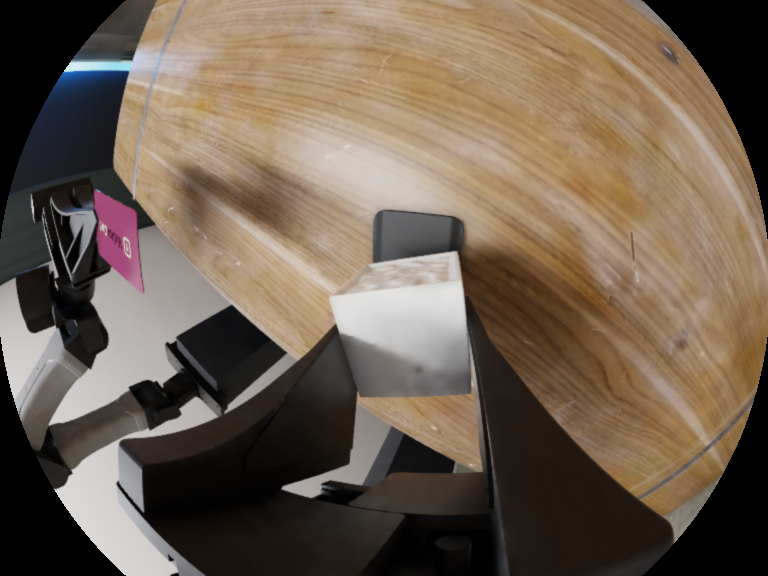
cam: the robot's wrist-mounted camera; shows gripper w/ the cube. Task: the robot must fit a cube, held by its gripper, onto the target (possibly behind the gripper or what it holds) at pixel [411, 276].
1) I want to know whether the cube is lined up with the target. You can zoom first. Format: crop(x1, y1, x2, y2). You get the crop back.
crop(260, 140, 540, 420)
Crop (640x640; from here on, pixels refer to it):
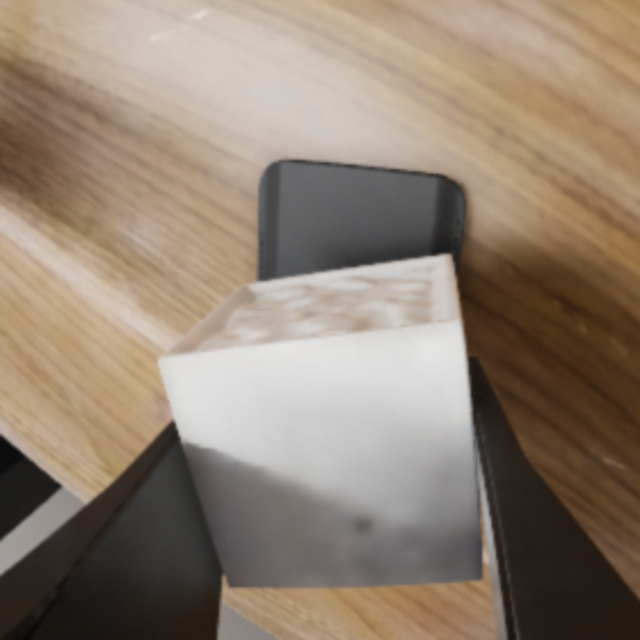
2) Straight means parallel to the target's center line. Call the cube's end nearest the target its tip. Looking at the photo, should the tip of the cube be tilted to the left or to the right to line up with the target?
To the right.
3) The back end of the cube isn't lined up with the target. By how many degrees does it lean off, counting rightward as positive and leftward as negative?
+7°
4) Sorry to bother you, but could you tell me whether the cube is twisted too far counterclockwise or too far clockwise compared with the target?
Counterclockwise
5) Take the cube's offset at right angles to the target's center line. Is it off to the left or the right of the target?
right
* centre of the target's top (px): [346, 312]
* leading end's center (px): [361, 369]
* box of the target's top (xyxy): [265, 159, 446, 452]
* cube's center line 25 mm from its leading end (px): [348, 412]
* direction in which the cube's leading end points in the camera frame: [0.23, -0.33, 0.91]
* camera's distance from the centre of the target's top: 19.0 cm
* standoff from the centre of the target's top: 34.2 mm
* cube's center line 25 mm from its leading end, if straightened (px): [334, 413]
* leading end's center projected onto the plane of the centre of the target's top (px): [388, 324]
